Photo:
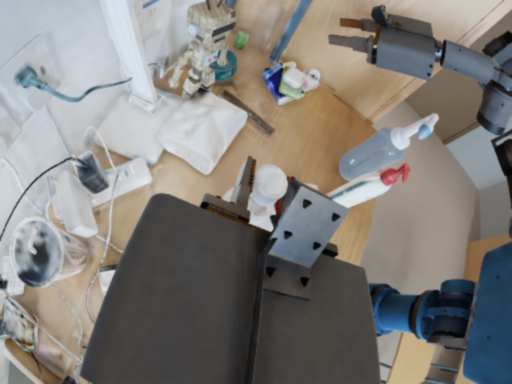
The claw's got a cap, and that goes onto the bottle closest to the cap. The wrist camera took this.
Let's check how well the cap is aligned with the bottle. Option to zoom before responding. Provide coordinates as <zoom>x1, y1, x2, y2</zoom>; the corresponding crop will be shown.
<zoom>220, 140, 320, 240</zoom>
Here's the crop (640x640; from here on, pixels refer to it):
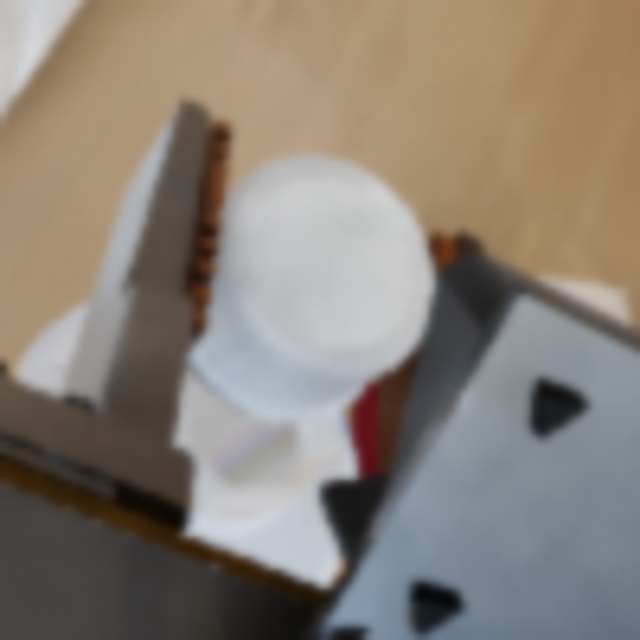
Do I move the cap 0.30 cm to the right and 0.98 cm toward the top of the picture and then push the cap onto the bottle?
Not yet. That move goes the wrong way. Tilt the cap's back end 6° to the left, pivoting on its leading end. Shift the cap 0.30 cm to the right and 0.98 cm toward the bottom of the picture. Then guide it straight on.
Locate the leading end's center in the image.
(272, 307)
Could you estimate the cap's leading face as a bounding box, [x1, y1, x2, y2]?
[158, 193, 378, 424]
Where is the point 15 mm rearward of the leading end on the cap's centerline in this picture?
(328, 267)
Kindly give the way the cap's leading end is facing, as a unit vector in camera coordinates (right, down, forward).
[-0.41, 0.29, 0.86]
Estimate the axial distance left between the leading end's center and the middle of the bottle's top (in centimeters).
1.43 cm
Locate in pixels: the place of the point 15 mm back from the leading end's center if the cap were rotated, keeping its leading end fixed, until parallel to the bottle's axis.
(315, 267)
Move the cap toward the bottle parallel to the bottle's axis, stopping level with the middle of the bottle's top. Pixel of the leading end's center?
(236, 340)
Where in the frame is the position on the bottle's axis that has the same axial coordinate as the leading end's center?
(295, 384)
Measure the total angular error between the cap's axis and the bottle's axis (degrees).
6°
